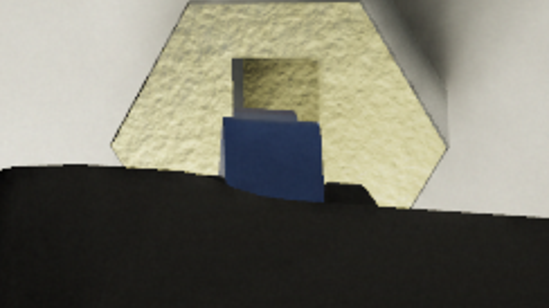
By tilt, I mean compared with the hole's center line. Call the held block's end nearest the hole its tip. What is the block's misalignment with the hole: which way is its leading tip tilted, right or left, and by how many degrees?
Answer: Left, 9 degrees

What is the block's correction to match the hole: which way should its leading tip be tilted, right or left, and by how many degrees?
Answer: Right, 9 degrees

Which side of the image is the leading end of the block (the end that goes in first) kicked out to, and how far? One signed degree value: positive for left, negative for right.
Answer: 9°

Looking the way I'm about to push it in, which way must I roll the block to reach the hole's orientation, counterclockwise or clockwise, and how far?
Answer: Counterclockwise, 5°.

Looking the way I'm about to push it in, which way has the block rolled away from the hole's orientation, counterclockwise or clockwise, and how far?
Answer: Clockwise, 5°.

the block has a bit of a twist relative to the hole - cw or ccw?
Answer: cw
